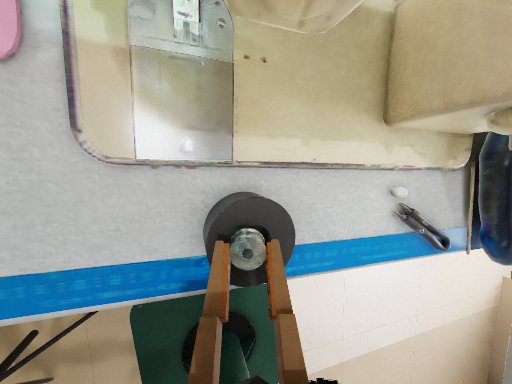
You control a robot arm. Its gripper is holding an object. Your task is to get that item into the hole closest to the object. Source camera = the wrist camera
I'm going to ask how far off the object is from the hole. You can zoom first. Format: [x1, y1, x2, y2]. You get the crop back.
[170, 180, 290, 300]
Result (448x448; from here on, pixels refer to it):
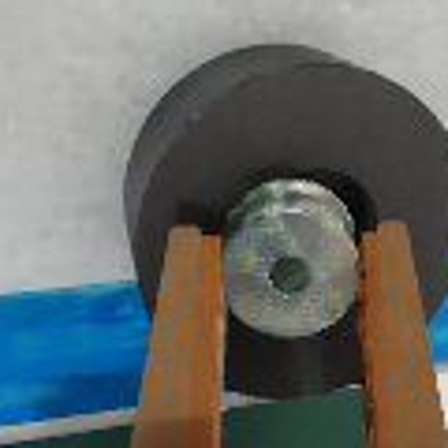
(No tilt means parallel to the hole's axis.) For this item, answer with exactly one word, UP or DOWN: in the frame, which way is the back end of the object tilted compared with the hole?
DOWN
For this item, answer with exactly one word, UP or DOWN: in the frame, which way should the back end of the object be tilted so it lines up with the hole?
UP
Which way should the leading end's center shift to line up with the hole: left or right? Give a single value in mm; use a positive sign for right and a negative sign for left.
9.5
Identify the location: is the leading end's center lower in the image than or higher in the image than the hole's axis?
higher
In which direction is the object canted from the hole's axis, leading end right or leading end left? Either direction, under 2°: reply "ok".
right
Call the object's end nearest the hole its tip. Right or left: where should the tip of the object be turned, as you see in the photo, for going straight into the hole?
left
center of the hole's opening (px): (314, 236)
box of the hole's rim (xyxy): [246, 168, 377, 302]
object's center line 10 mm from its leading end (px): (289, 272)
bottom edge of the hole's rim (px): (314, 301)
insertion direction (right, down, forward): [-0.31, -0.12, 0.94]
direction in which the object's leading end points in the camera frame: [-0.04, -0.25, 0.97]
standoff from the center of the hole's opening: 17.6 mm
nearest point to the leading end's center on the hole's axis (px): (346, 274)
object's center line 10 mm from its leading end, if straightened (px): (308, 263)
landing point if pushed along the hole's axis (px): (263, 203)
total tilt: 17°
